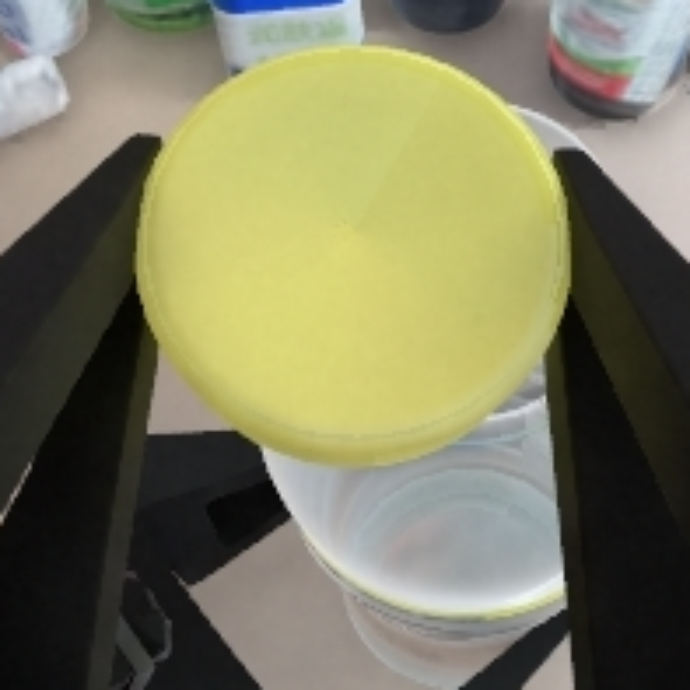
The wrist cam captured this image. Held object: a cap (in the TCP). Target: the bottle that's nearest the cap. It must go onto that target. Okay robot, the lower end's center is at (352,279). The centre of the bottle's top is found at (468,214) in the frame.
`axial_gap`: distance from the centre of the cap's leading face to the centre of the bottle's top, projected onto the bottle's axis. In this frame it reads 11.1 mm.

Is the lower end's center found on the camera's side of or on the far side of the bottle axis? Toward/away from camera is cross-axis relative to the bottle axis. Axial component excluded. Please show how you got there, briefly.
Lower end at (352,279), bottle at (468,214)
Gap along the axis ≈ 11.1 mm
Pushed straight on, it lands at (362,322)
Its miss has a component of 97.7 px towards the camera
Scale that way ≈ 7.14 px/mm
Offset = 97.7 / 7.14 = 13.7 mm
Answer: camera's side
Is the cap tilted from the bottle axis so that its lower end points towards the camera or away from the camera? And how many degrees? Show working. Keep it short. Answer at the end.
Lower end at (352,279)
10 mm back along its center line: (353,255)
If it were straight, that would be at (343,233)
The difference has a component of 20.7 px towards the camera
At about 8.48 px/mm, that's 20.7 / 8.48 = 2.4 mm
Its top leans asin(2.4 / 10) = 14° that way, so its lower end points away from the camera
Answer: away, 14°
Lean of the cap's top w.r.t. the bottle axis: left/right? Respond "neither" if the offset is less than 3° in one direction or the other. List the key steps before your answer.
Lower end at (352,279)
10 mm back along its center line: (353,255)
If it were straight, that would be at (343,233)
The difference has a component of 8.5 px right
At about 10.06 px/mm, that's 8.5 / 10.06 = 0.8 mm
Its top leans asin(0.8 / 10) = 5° that way, so its lower end points left
Answer: right
